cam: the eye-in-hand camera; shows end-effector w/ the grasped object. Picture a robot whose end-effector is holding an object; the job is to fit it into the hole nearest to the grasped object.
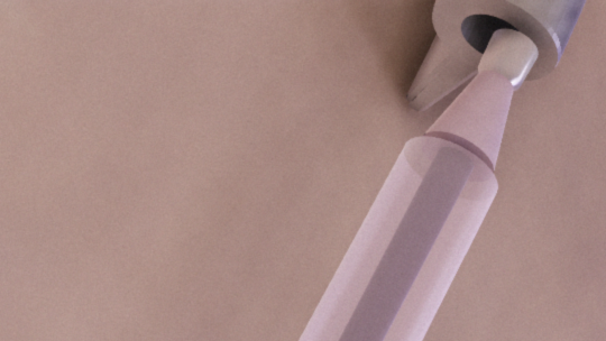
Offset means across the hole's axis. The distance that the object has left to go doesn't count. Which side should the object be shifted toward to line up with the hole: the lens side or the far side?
the far side

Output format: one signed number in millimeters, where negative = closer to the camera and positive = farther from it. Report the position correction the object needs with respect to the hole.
2.0

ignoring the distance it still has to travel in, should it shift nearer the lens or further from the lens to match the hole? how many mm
further from the lens, 2.0 mm

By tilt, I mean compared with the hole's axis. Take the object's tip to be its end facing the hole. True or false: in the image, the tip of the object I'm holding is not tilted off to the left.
True

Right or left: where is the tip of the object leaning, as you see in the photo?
right

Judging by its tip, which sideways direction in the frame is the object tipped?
Right

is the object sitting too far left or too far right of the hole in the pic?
too far right

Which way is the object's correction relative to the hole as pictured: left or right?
Left

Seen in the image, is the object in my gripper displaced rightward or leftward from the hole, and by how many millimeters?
Rightward, 2.3 mm
